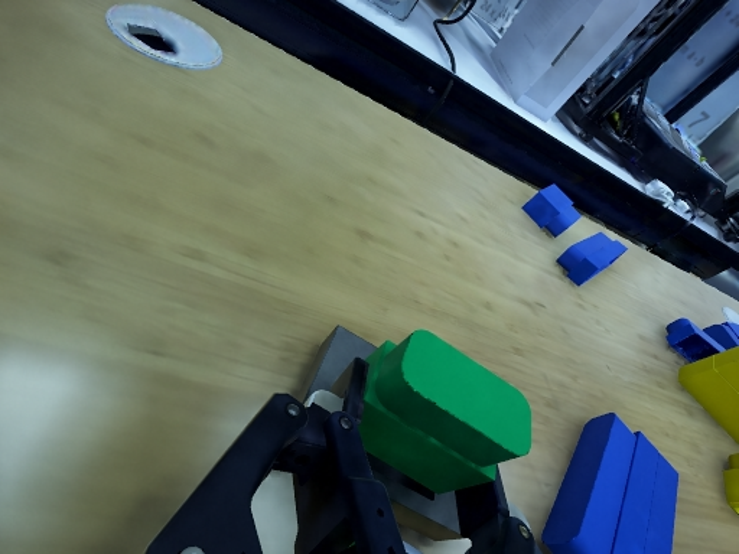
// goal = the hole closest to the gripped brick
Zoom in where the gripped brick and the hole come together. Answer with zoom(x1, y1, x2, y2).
zoom(240, 284, 510, 554)
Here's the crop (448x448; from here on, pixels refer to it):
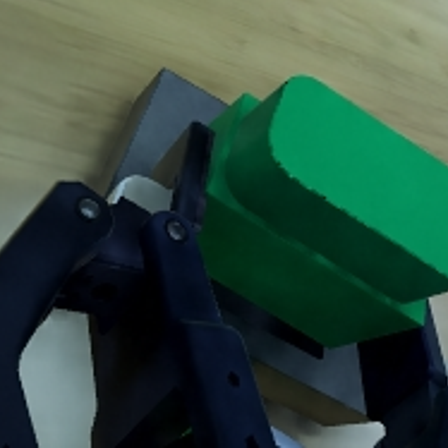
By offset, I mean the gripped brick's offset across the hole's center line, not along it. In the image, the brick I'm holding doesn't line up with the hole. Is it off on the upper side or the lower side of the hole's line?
upper
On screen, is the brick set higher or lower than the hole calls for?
higher
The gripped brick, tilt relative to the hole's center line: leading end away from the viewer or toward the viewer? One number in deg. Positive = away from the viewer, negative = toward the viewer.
0
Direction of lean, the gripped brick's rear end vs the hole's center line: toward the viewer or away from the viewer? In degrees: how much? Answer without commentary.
0 deg
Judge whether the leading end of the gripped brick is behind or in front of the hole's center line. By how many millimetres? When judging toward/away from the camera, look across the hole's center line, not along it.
in front, 1.0 mm
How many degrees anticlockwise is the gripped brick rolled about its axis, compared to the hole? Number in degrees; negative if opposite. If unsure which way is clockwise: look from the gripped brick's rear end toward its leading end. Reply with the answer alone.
-3
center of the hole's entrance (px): (243, 257)
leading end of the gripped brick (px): (255, 243)
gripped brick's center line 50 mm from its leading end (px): (361, 187)
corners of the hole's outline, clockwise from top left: (170, 160), (337, 253), (322, 361), (131, 261)
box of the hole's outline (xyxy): [131, 160, 337, 361]
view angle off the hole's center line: 33 deg
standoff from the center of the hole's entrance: 10.2 mm
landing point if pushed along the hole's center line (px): (238, 251)
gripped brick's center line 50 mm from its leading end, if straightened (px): (360, 187)
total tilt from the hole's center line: 0 deg
